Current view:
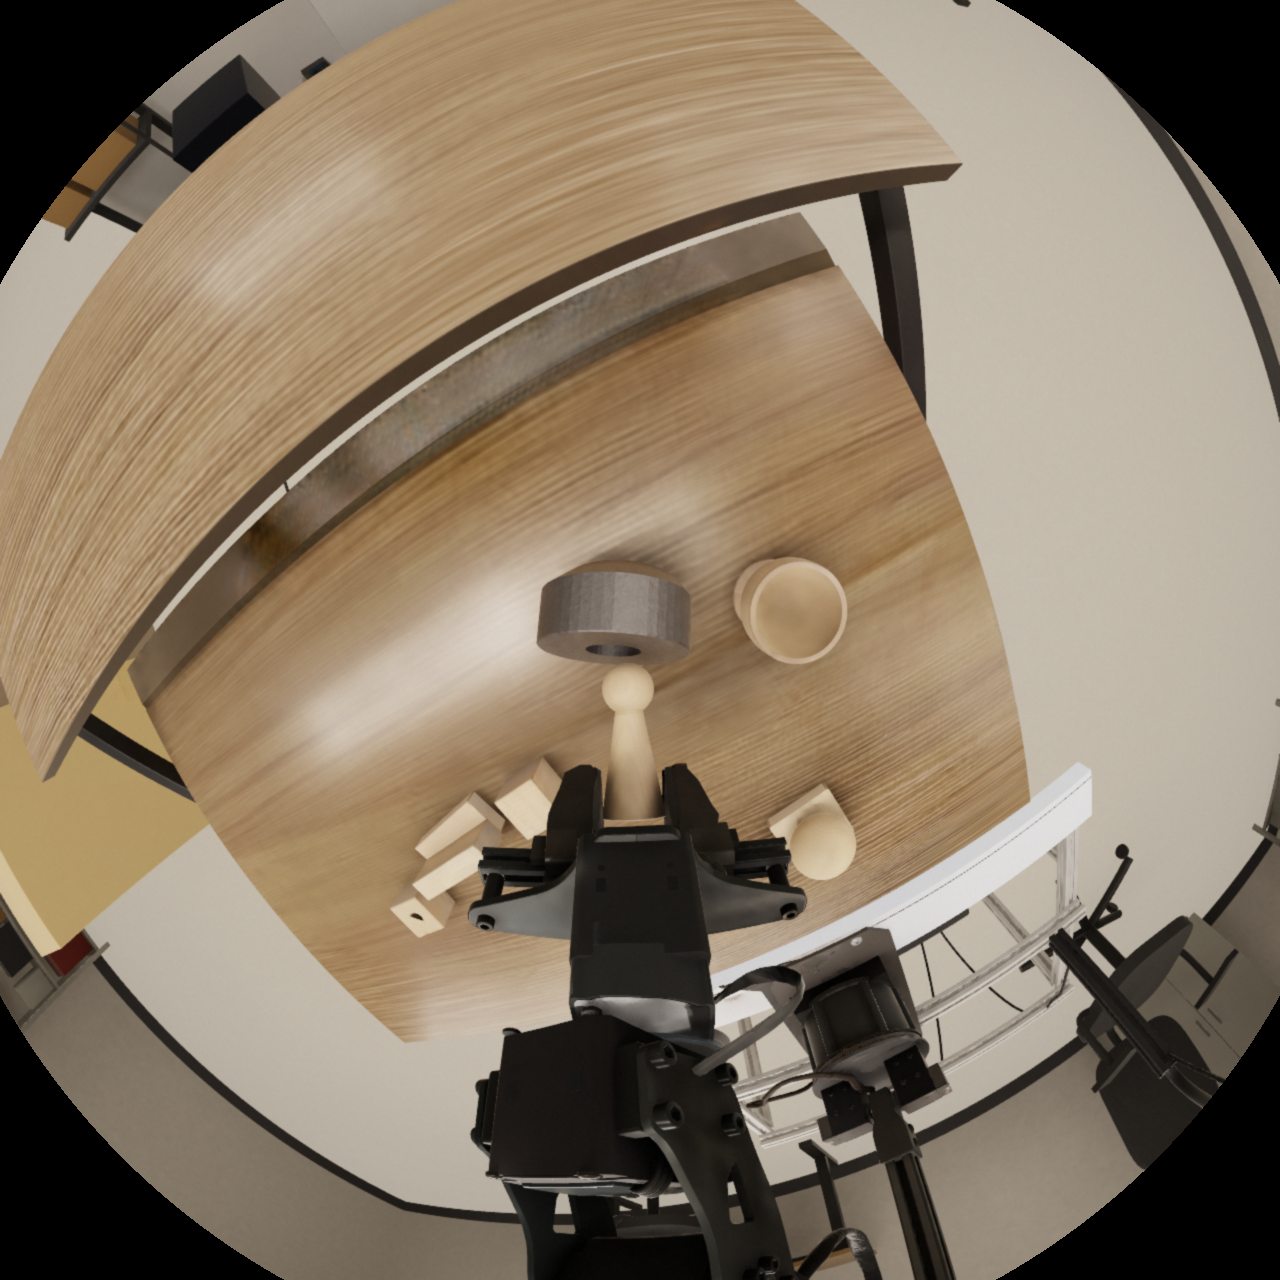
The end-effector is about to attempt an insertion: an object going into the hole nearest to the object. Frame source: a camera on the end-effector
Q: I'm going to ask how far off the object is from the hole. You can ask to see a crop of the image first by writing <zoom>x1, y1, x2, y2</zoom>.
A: <zoom>450, 580, 740, 870</zoom>
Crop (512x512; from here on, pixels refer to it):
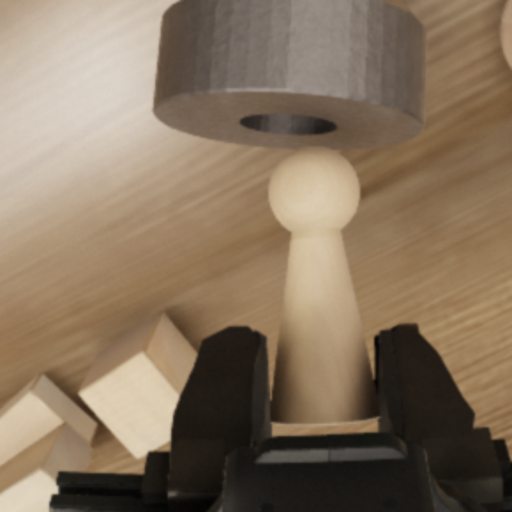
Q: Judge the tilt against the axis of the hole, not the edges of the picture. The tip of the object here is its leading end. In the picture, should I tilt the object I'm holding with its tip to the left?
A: No
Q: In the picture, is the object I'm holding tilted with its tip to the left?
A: Yes
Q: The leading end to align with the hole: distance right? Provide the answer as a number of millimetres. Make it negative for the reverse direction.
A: -6
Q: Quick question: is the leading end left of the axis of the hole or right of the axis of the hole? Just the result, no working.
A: Right
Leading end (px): (312, 147)
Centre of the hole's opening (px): (288, 125)
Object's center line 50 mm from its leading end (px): (322, 372)
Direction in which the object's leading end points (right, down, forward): [-0.05, -0.97, 0.24]
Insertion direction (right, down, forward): [0.05, -0.97, 0.23]
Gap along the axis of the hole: 6 mm
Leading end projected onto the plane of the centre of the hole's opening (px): (313, 120)
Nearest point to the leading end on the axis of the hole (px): (286, 150)
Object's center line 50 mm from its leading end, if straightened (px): (300, 372)
